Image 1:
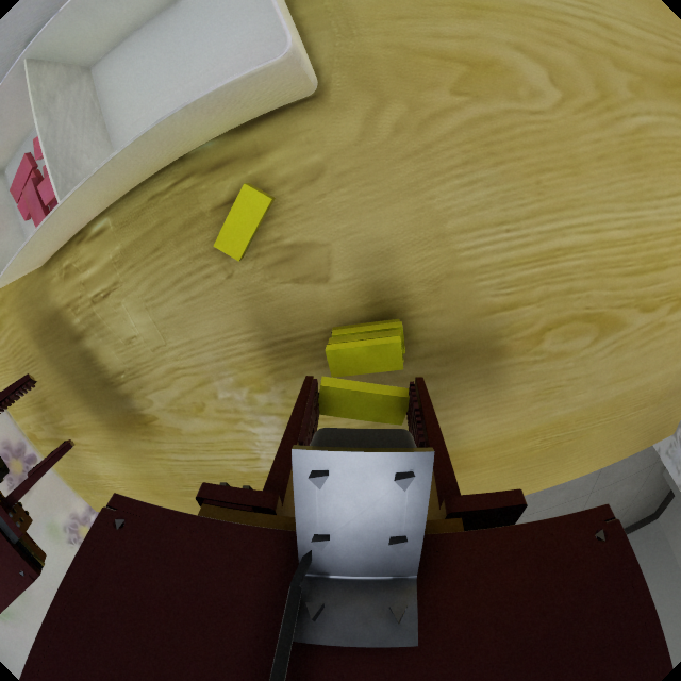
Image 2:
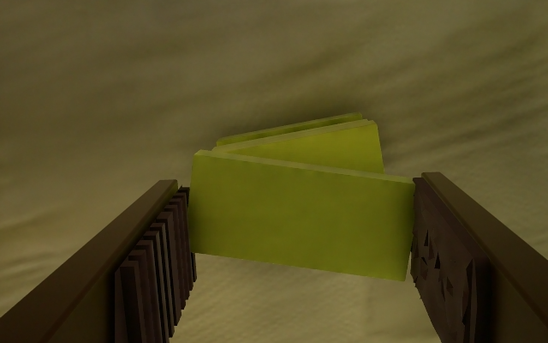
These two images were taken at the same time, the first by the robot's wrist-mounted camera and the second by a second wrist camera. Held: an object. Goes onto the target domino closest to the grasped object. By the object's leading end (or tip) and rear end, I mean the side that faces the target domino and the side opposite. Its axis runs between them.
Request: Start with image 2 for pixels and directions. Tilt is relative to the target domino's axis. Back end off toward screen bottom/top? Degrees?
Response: Toward screen top, 2°

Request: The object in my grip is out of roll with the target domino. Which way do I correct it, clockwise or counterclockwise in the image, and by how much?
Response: Counterclockwise, by 18°.

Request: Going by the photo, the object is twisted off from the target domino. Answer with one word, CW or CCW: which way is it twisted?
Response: CW

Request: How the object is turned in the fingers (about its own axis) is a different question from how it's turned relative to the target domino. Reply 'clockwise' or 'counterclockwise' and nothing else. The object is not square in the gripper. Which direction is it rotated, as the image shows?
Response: clockwise
